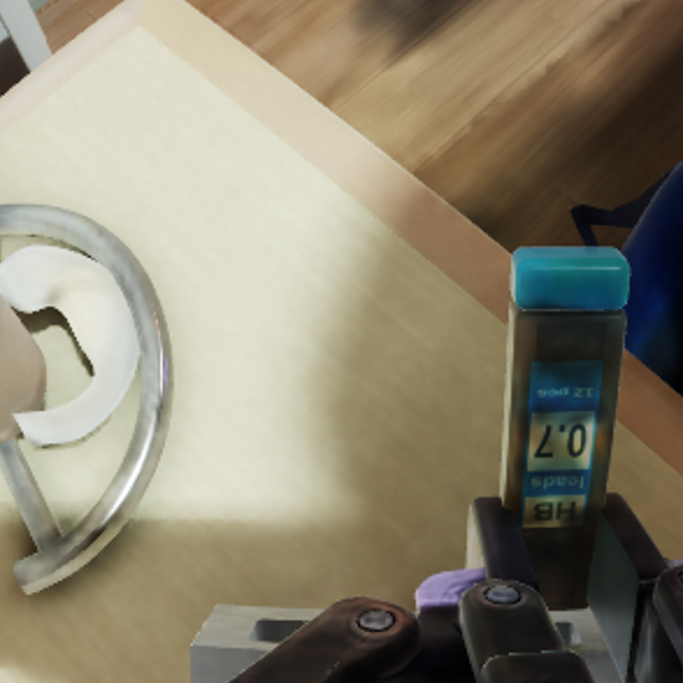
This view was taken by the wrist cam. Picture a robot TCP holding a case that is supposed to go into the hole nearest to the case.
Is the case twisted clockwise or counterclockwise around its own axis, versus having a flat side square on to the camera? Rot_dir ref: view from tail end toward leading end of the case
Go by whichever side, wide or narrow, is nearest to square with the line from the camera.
Counterclockwise

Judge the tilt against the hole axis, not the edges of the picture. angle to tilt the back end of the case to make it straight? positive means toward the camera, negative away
-21°

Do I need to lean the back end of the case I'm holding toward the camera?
No.

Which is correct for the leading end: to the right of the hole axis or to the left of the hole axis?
Right

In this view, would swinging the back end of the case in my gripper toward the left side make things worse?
No

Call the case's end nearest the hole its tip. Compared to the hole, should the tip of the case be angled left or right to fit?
Right.

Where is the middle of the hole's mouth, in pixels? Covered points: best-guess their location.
[522, 633]

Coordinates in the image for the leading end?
[540, 599]

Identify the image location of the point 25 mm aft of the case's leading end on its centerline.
[551, 501]

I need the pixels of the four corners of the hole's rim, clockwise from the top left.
[465, 623], [571, 621], [583, 644], [469, 646]

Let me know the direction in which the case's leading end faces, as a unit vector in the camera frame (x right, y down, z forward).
[0.02, 0.93, 0.38]

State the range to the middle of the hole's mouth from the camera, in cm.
18.3 cm

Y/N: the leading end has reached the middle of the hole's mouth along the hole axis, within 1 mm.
No

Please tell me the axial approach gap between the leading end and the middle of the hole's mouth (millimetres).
7.6 mm

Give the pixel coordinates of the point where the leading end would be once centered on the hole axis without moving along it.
[524, 600]

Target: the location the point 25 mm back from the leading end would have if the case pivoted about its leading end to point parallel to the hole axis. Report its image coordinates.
[546, 482]

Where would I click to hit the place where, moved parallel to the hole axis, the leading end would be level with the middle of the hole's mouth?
[538, 633]
